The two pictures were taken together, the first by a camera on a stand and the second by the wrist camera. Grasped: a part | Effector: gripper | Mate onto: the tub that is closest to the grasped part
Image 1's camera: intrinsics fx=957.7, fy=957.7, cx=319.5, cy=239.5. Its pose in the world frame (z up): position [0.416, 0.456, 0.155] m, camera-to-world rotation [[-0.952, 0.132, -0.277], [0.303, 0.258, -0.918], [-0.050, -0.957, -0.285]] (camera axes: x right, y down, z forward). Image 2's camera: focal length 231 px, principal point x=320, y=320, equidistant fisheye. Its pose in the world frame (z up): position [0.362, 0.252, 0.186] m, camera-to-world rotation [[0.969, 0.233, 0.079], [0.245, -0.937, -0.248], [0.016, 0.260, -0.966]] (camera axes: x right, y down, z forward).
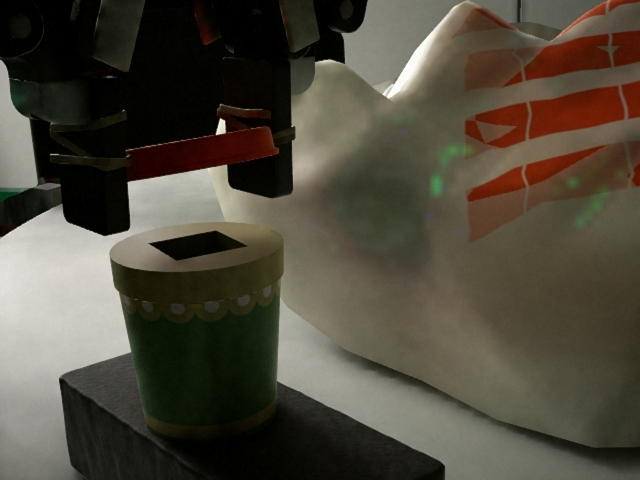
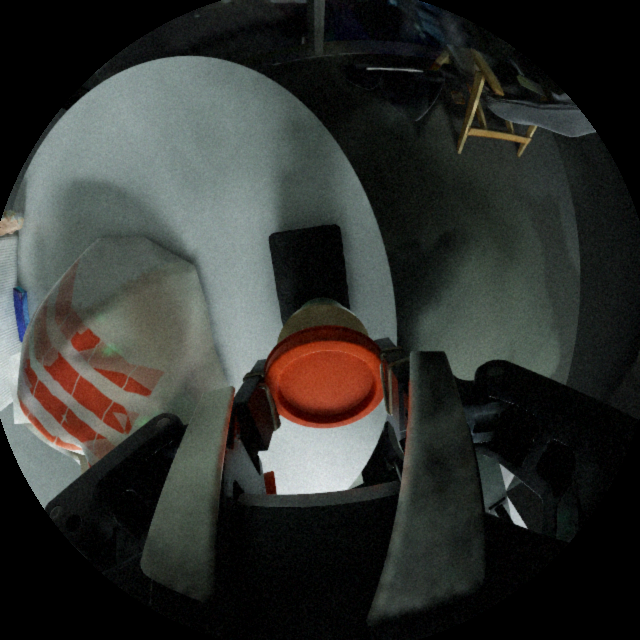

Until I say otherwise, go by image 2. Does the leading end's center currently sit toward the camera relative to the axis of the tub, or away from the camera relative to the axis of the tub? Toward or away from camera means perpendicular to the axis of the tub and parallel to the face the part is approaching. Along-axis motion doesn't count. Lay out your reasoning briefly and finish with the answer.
Image 2: leading end at x=325, y=379, tub at x=323, y=352
Image 1: leading end at x=183, y=169, tub at x=197, y=244
Let g be the gap along the axis, d the offset away from image 2's camera, and s the offset to the right in image 2
s ≈ -0.1 mm
In image 2 it looks 11.6 mm out along the axis: 0.39 g + 0.92 d = 11.6
In image 1 it looks 20.0 mm out along the axis: 0.96 g + 0.25 d - 0.13 s = 20.0
Solving: g = 19.7 mm, d = 4.3 mm
So: Away

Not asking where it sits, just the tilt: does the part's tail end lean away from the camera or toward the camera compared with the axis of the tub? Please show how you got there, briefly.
Leading end at x=325, y=379
10 mm back along its center line: x=327, y=396
If it were straight, that would be at x=327, y=392
The difference has a component of 4.3 px away from the camera
At about 2.16 px/mm, that's 4.3 / 2.16 = 2.0 mm
Its tail end leans asin(2.0 / 10) = 12° that way, so its leading end points toward the camera
So: Away
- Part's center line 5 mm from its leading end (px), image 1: x=179, y=151
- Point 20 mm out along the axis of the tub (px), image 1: x=190, y=171
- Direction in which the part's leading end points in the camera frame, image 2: [-0.03, -0.45, 0.89]
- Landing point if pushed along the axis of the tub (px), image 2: x=324, y=359
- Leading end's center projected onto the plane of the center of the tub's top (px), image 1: x=189, y=240

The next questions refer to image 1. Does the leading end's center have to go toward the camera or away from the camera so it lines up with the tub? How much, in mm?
Toward, 3.8 mm

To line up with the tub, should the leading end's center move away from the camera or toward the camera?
Toward

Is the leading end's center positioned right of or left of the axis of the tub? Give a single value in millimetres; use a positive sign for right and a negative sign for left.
-1.9

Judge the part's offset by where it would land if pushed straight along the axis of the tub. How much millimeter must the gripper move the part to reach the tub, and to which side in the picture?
1.9 mm to the right
